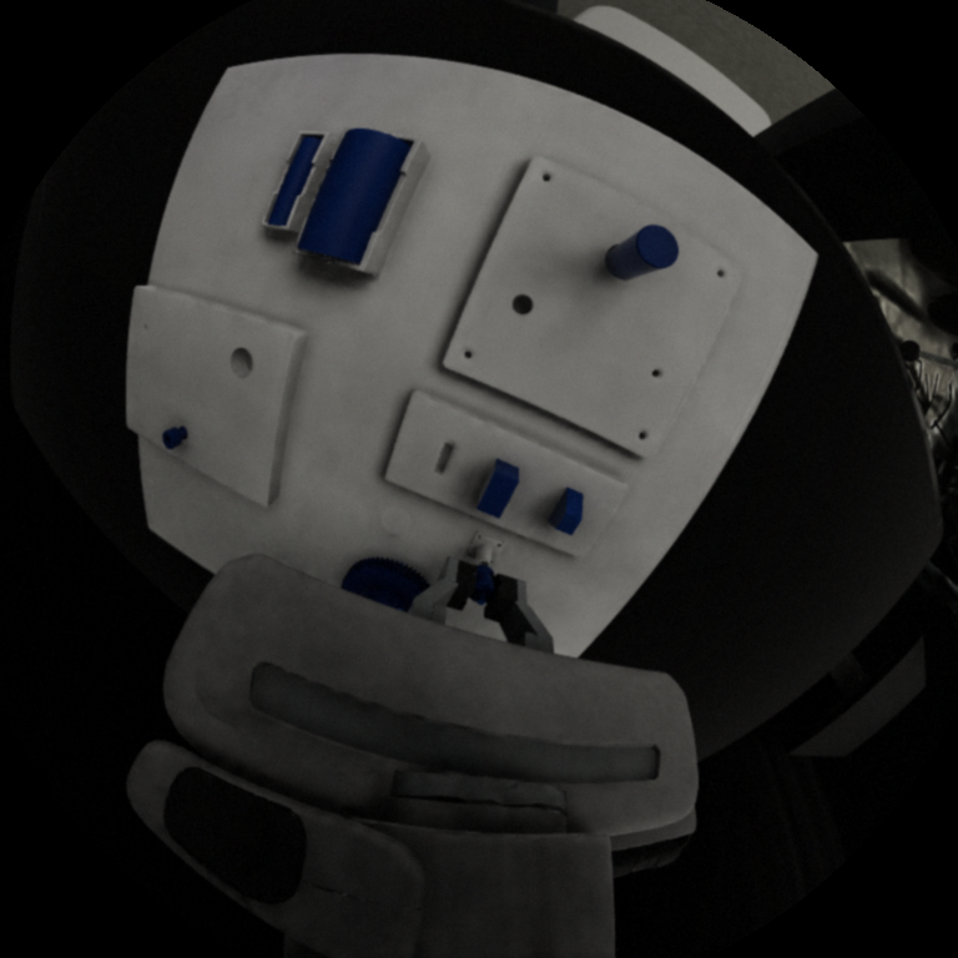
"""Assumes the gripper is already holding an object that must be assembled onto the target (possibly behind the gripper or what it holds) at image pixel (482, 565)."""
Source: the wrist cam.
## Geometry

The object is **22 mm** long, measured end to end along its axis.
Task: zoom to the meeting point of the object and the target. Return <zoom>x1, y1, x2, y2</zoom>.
<zoom>410, 510, 540, 640</zoom>
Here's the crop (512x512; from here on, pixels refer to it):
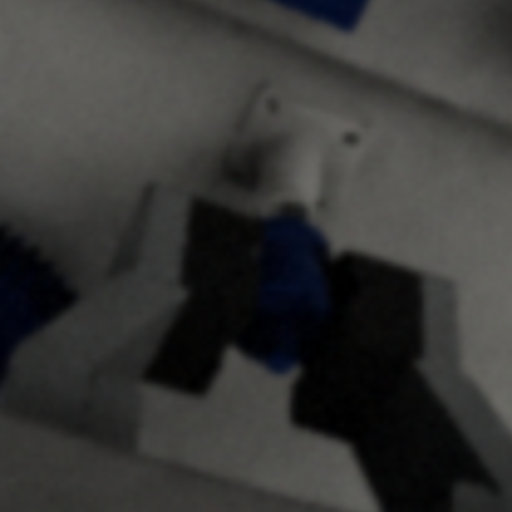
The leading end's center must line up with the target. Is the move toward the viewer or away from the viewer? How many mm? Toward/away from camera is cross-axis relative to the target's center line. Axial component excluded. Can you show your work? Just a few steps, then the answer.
Leading end at (278, 256), target at (284, 218)
Gap along the axis ≈ 10.8 mm
Pushed straight on, it lands at (285, 206)
Its miss has a component of 12.2 px toward the viewer
Scale that way ≈ 5.83 px/mm
Offset = 12.2 / 5.83 = 2.1 mm
So: away, 2.1 mm
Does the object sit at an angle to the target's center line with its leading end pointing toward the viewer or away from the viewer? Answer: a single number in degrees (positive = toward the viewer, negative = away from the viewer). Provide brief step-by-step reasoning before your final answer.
If it were straight, the object would be seen about 40° from end-on
It's seen about 36° from end-on
Its rear end leans 40 - 36 = 4° toward the viewer, so its leading end points away from the viewer
So: -4
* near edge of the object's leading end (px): (284, 213)
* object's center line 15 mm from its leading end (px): (279, 329)
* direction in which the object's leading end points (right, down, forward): [-0.01, -0.35, 0.94]
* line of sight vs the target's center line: 38 deg
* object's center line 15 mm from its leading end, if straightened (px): (266, 335)
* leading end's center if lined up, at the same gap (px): (277, 269)
